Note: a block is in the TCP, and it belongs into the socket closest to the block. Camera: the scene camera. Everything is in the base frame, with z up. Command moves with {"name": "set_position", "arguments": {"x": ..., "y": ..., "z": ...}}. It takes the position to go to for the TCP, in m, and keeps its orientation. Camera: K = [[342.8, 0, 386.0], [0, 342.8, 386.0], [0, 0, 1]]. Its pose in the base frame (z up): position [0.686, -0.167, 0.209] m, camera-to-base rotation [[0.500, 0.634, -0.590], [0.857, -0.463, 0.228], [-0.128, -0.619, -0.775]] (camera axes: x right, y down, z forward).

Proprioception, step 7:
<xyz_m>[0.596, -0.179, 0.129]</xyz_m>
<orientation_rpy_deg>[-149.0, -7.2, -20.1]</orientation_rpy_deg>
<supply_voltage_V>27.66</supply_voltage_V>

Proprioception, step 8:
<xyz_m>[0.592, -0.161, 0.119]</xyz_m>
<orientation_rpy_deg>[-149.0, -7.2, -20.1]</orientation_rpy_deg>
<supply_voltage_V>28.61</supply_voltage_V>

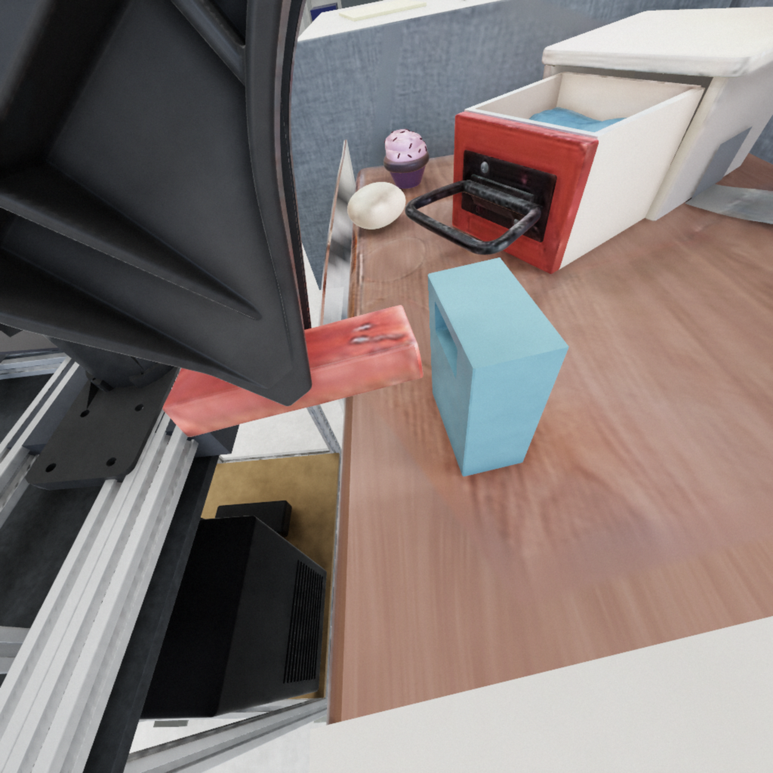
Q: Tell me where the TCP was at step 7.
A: [0.596, -0.179, 0.129]
